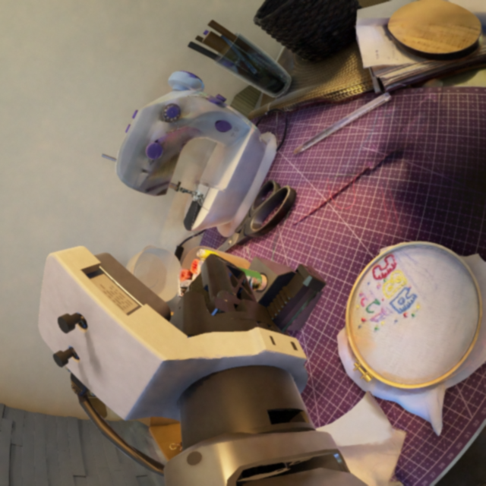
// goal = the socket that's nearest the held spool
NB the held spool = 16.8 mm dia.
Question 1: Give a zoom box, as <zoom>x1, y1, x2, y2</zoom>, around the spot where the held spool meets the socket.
<zoom>210, 230, 310, 330</zoom>
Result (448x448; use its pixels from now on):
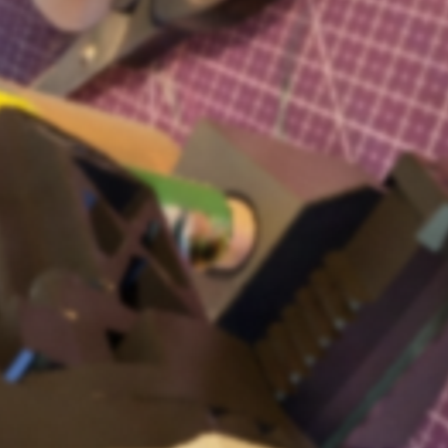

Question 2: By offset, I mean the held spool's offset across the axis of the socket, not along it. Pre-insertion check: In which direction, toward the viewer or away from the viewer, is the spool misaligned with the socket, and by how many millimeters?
Toward the viewer, 2 mm

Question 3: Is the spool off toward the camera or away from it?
toward

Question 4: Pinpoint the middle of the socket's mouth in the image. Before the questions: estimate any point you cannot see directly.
(226, 235)

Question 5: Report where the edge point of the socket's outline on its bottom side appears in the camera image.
(215, 280)

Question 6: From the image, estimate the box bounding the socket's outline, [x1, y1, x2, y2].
[194, 190, 259, 281]

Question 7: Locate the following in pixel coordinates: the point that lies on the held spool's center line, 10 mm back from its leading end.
(191, 226)

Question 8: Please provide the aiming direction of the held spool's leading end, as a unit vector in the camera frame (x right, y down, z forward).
[0.78, 0.25, 0.57]

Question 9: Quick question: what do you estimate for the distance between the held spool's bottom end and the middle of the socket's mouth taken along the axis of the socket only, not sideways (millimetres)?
0 mm

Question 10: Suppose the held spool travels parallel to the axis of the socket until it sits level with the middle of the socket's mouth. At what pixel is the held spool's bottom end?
(232, 234)

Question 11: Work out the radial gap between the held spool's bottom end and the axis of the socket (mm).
2 mm
